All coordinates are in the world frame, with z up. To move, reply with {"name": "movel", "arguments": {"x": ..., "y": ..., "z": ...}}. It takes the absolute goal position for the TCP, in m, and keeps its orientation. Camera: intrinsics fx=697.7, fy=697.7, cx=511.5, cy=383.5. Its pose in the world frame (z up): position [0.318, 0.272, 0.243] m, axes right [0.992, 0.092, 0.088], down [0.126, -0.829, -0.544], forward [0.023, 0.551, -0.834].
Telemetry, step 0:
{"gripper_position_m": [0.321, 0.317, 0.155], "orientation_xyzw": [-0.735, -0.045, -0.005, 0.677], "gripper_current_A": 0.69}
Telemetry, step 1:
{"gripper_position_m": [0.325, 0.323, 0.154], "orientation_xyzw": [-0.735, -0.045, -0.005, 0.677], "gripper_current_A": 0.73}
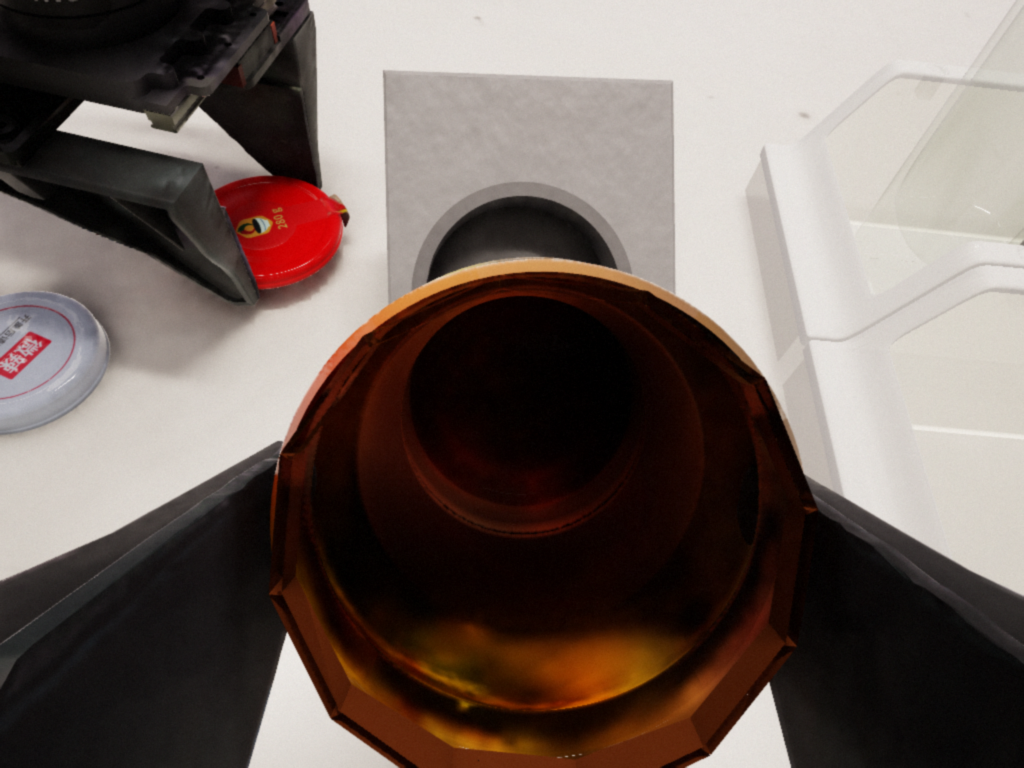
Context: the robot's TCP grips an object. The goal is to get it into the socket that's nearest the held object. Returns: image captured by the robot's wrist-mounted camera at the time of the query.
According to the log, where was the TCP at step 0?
[0.321, 0.317, 0.155]
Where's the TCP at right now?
[0.325, 0.323, 0.154]
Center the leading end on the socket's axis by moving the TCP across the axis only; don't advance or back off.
{"name": "movel", "arguments": {"x": 0.327, "y": 0.351, "z": 0.173}}
